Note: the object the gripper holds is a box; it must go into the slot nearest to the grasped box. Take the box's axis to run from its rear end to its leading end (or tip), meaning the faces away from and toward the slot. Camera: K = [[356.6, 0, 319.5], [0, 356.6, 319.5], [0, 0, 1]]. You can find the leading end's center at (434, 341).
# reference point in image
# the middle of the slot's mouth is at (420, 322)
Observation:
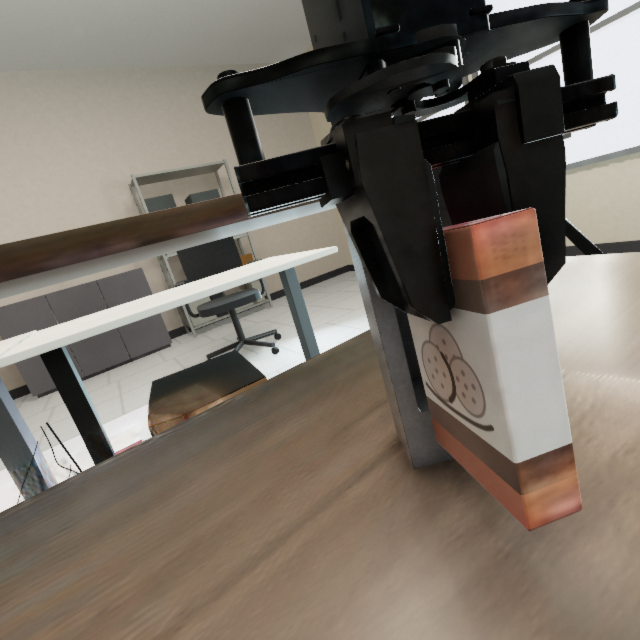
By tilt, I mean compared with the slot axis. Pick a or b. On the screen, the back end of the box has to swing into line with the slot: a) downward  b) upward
a
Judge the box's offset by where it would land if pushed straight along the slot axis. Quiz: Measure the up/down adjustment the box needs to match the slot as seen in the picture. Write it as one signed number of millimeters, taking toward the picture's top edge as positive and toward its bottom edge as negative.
+3.2 mm
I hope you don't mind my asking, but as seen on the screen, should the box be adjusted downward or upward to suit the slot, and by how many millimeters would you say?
Upward, 3.2 mm
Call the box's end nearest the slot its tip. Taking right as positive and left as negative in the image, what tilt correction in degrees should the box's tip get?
6.9°
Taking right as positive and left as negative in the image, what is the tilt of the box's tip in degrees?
-6.9°
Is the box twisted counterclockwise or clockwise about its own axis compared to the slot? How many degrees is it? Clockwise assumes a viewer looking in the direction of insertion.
0.8° clockwise
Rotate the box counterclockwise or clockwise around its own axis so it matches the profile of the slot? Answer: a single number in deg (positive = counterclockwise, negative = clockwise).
+0.8
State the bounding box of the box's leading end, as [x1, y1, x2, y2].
[389, 229, 474, 443]
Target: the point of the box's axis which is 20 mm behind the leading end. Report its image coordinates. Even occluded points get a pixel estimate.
(466, 355)
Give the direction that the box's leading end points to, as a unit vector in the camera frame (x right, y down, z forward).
[-0.16, -0.14, 0.98]
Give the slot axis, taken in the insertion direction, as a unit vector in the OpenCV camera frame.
[-0.04, -0.25, 0.97]
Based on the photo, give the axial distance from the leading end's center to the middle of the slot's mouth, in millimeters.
14.4
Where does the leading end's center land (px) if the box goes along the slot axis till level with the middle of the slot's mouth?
(421, 330)
